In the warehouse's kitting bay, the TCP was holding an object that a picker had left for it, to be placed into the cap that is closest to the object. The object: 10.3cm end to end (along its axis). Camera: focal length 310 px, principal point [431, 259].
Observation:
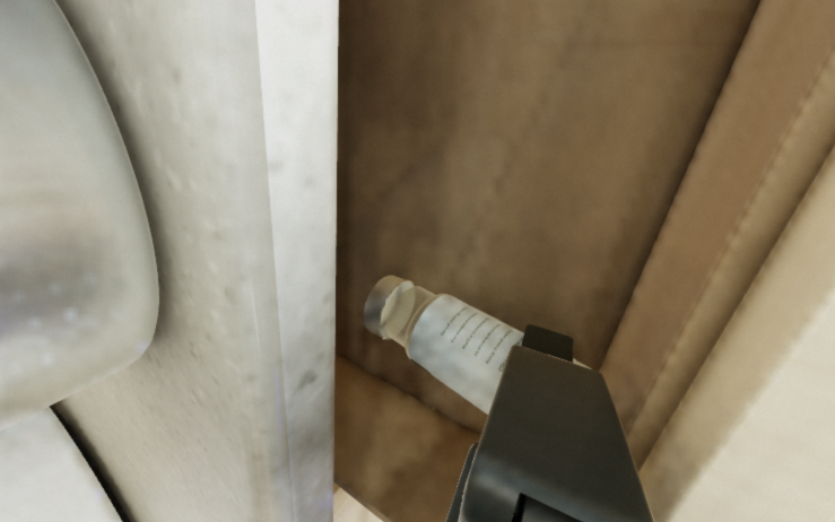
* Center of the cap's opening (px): [398, 309]
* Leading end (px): [407, 312]
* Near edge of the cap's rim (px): [384, 304]
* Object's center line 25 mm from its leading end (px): [439, 332]
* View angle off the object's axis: 58.6°
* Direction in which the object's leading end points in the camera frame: [-0.77, -0.35, 0.53]
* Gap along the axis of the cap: 9.2 mm
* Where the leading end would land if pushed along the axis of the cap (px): [395, 307]
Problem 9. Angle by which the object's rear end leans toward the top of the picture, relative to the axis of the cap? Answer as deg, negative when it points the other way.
-6.9
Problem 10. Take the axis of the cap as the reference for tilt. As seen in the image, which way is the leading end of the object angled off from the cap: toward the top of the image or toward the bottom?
top
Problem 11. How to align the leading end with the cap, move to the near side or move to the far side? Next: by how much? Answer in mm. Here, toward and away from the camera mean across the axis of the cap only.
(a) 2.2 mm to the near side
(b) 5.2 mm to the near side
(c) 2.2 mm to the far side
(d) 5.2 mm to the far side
d
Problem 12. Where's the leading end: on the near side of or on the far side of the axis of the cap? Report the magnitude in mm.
5.2 mm to the near side
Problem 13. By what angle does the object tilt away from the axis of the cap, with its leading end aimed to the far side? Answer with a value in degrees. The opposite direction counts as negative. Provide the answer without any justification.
6.6
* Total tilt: 9.5°
